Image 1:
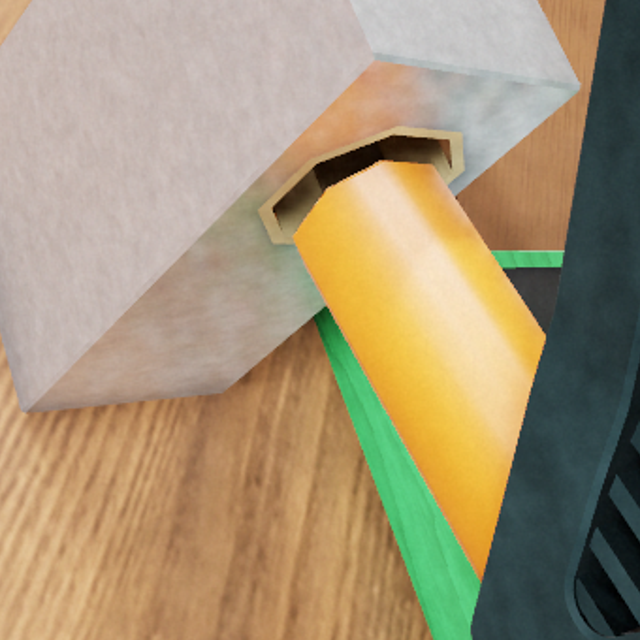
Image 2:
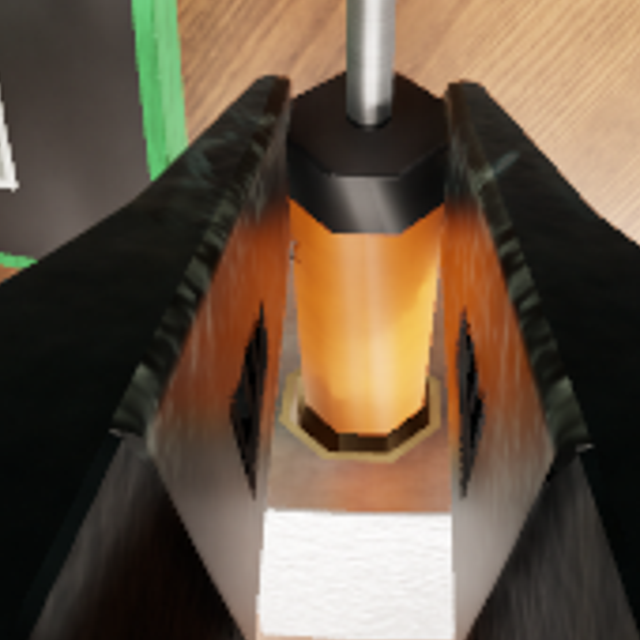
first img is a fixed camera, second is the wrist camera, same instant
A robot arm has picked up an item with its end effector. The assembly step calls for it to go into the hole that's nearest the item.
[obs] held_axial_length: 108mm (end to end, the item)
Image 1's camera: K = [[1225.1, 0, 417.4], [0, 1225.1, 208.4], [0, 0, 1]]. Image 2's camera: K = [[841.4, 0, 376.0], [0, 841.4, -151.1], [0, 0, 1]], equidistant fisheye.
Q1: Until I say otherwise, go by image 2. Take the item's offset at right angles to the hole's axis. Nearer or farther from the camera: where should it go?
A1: nearer

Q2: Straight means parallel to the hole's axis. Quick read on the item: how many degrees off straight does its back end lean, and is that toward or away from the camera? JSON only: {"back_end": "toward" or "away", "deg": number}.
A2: {"back_end": "toward", "deg": 11}

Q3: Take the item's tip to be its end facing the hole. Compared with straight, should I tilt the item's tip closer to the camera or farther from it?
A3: Closer to the camera.
